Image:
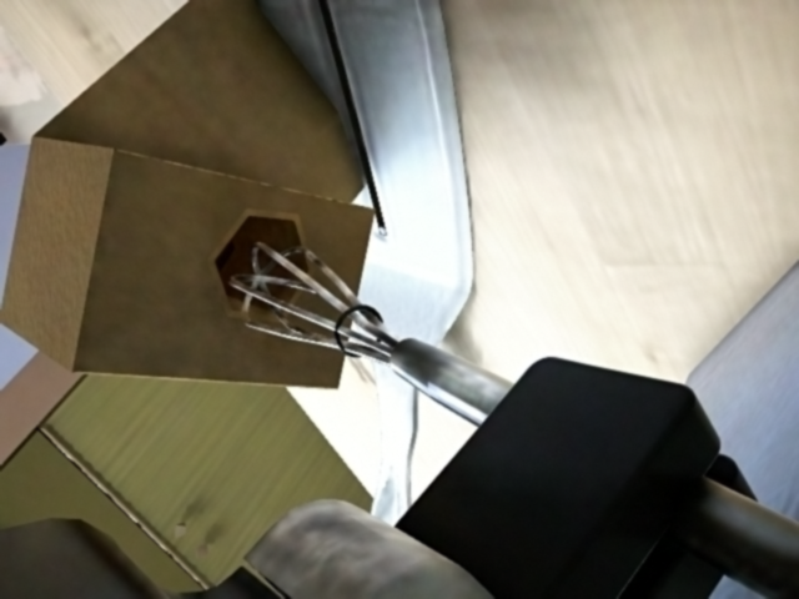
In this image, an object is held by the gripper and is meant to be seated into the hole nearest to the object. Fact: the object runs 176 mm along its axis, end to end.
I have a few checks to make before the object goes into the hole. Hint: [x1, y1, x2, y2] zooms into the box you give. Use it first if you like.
[120, 110, 520, 510]
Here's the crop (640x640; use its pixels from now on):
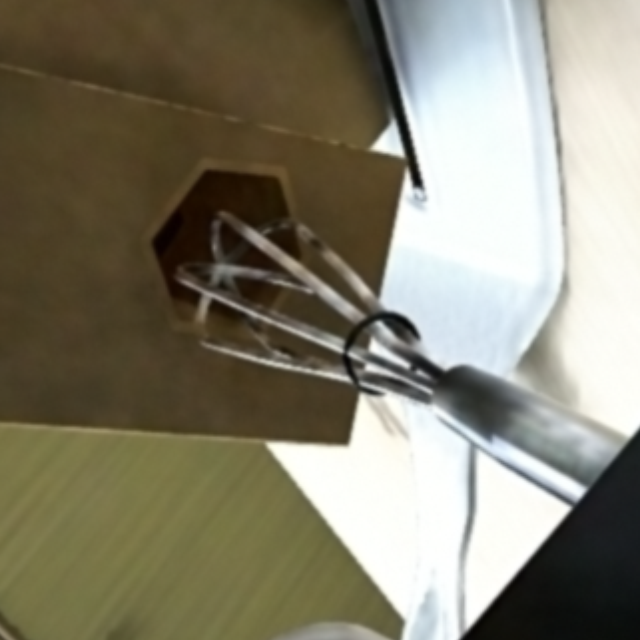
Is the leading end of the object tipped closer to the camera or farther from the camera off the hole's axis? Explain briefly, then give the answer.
If it were straight, the object would be seen about 32° from end-on
It's seen about 22° from end-on
Its back end leans 32 - 22 = 10° closer to the camera, so its leading end points farther from the camera
Final answer: farther
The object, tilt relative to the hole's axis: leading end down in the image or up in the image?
up
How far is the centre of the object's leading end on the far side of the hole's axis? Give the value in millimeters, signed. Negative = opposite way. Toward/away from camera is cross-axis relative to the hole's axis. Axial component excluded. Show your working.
Leading end at (219, 268), hole at (230, 250)
Gap along the axis ≈ 0.6 mm
Pushed straight in, it lands at (217, 267)
Its miss has a component of 7.5 px closer to the camera
Scale that way ≈ 6.75 px/mm
Offset = 7.5 / 6.75 = 1.1 mm
Final answer: -1.1
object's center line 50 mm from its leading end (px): (389, 358)
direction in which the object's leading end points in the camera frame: [-0.47, -0.20, 0.86]
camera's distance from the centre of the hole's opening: 18.9 cm
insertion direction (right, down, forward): [-0.62, -0.18, 0.76]
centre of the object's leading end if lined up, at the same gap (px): (232, 251)
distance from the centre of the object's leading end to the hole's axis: 2.8 mm
